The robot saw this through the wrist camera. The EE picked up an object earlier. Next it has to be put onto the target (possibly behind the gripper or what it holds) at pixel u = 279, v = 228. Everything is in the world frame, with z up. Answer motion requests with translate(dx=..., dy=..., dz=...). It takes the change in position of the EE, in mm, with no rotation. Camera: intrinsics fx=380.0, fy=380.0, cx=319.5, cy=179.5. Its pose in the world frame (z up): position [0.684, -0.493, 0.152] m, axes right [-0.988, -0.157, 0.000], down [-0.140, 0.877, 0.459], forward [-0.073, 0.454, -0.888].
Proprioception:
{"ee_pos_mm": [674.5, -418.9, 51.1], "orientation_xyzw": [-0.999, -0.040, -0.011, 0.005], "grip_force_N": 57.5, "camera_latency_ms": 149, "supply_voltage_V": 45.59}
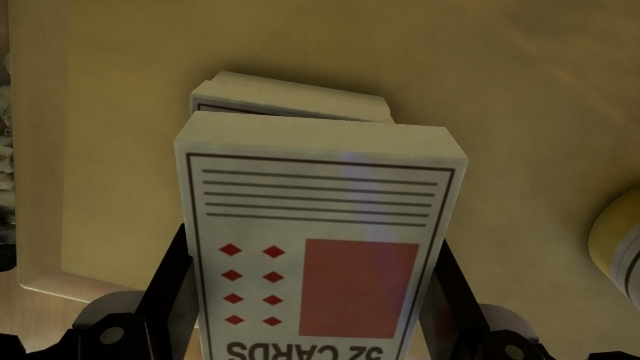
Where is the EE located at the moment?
[674.5, -418.9, 51.1]
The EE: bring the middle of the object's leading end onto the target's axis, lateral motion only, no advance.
translate(dx=11.3, dy=5.4, dz=0.0)
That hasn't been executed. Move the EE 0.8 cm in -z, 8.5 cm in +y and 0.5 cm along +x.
translate(dx=5.0, dy=85.0, dz=-8.0)
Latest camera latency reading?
149 ms
